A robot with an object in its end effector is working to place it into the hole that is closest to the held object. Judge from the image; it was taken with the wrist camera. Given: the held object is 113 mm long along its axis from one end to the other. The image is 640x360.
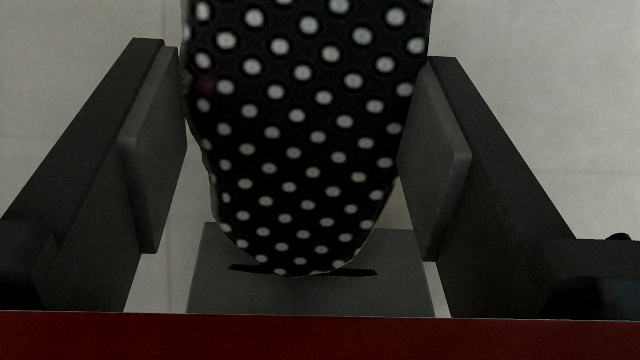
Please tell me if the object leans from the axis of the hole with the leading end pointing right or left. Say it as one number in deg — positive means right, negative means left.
+1
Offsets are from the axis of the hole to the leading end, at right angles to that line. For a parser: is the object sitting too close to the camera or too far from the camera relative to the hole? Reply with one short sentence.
It is too close to the camera.
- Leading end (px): (294, 276)
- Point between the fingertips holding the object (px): (295, 105)
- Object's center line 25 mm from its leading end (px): (297, 217)
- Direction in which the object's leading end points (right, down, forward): [-0.07, 0.77, 0.64]
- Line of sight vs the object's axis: 39°
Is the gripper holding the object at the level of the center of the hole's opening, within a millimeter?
Yes
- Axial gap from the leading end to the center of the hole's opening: 0.7 mm
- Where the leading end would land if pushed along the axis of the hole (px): (294, 277)
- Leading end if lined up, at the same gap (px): (303, 269)
